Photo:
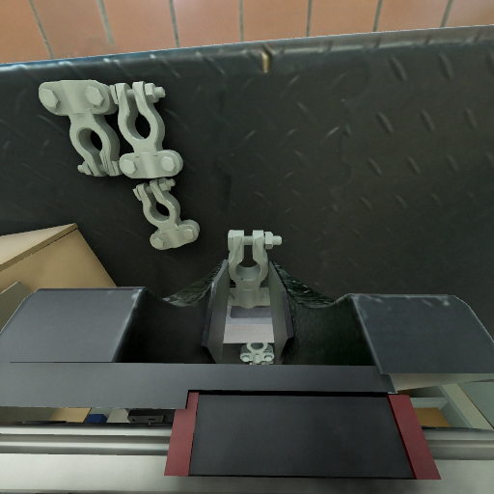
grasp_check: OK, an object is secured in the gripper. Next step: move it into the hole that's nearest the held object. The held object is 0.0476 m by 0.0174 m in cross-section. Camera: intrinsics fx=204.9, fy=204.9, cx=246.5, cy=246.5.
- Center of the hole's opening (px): [256, 307]
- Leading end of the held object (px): [247, 300]
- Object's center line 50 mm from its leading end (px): [248, 247]
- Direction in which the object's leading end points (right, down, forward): [0.00, 0.85, 0.53]
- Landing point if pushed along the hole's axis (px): [247, 308]
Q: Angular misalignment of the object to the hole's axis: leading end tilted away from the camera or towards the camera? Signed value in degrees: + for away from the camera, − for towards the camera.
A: -13
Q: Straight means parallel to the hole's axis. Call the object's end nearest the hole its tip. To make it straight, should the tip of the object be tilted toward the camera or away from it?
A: The tip should be tilted 13° away from the camera.
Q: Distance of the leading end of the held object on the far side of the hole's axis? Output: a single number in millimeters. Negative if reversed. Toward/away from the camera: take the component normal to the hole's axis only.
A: -1.0
